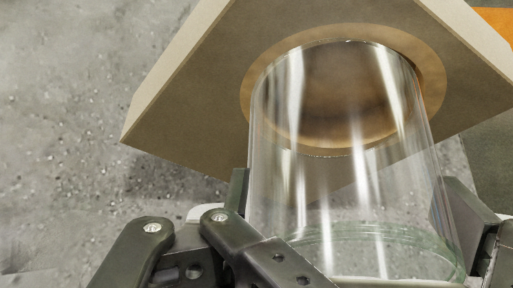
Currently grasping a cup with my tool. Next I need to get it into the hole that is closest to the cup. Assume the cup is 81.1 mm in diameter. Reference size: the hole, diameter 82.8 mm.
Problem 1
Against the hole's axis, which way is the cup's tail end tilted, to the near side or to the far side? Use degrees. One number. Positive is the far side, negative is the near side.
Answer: -6
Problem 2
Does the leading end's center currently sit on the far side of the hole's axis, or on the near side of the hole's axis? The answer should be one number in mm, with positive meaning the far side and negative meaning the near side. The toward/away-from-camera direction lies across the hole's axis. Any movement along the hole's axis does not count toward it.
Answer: -6
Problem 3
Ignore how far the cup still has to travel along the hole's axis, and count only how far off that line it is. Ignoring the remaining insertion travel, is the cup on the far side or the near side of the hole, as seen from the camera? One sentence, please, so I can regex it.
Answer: It is on the near side.
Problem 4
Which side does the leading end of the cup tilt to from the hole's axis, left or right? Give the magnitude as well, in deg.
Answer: 2° left
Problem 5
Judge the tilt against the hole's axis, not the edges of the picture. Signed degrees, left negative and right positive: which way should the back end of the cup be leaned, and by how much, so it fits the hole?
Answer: -2°
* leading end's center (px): (332, 105)
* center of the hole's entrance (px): (339, 103)
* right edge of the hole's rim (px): (424, 96)
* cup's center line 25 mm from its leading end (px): (336, 144)
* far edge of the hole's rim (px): (341, 147)
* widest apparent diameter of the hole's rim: 167 px
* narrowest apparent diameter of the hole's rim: 106 px
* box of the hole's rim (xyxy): [258, 41, 424, 147]
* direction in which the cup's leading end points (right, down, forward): [0.05, -0.77, 0.63]
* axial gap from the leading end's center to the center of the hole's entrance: 6 mm
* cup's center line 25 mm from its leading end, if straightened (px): (334, 147)
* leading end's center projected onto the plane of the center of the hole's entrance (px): (331, 97)
